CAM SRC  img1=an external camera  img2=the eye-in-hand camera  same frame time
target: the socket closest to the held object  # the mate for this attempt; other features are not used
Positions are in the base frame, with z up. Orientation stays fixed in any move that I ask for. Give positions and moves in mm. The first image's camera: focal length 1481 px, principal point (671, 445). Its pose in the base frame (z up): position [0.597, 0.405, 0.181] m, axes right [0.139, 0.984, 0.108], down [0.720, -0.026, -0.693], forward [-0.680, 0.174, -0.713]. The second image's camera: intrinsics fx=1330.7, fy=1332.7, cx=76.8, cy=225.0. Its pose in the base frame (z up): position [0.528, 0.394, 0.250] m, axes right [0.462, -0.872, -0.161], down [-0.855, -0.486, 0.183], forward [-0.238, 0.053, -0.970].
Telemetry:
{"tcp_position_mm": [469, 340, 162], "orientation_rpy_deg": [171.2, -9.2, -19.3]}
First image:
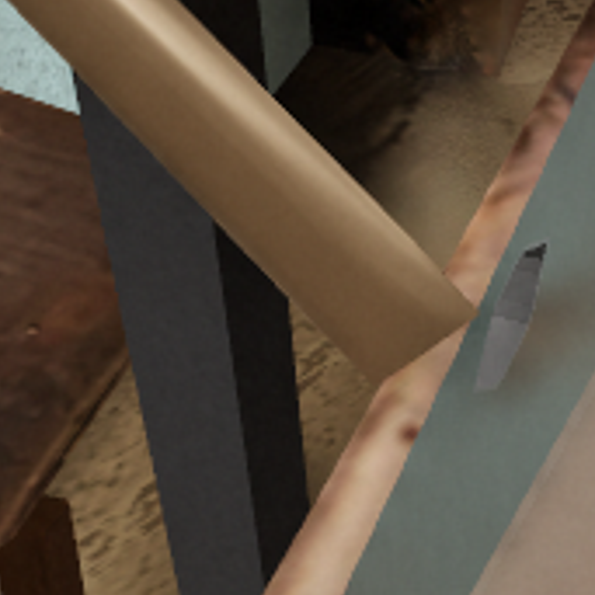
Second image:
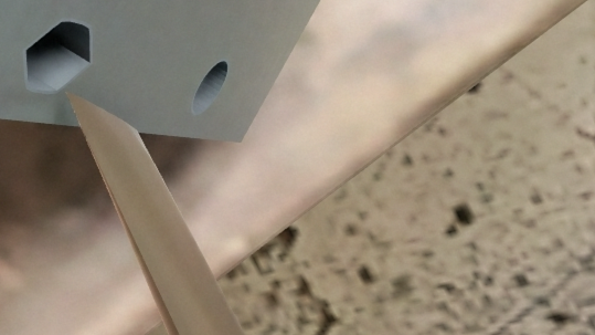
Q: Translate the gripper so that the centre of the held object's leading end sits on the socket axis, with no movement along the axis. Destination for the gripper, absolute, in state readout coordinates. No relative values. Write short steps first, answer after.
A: Now at [469, 340, 162]
Move by [4, 3, 9]
x: 469 + 4 = 473
y: 340 + 3 = 343
z: 162 + 9 = 171
Final answer: [473, 343, 171]
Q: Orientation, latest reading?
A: [171.2, -9.2, -19.3]
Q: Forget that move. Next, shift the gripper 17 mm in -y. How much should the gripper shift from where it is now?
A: [0, -17, 0]
